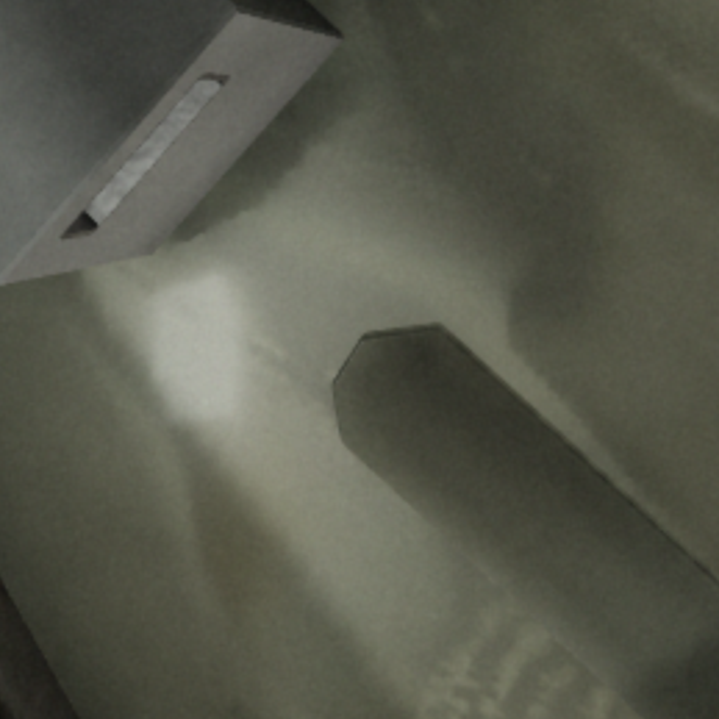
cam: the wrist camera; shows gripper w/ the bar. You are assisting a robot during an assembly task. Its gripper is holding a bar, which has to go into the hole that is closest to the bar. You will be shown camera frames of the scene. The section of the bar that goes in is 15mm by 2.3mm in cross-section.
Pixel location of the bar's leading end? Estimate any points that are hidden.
(349, 348)
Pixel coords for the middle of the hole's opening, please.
(145, 157)
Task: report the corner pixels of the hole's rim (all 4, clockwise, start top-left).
(199, 78), (225, 81), (95, 229), (63, 234)
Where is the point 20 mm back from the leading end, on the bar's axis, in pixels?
(505, 492)
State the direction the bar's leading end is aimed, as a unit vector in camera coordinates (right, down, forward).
[-0.73, -0.68, 0.00]
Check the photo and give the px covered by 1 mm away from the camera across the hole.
2.7
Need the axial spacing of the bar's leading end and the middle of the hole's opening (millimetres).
28.1 mm
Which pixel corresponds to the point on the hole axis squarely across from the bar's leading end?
(346, 355)
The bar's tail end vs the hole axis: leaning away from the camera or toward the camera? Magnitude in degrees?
Away, 8°
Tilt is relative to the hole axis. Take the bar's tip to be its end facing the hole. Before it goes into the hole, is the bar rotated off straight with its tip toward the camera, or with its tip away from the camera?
It's rotated with its tip toward the camera.
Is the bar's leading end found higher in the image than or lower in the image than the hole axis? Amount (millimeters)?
Higher, 0.7 mm
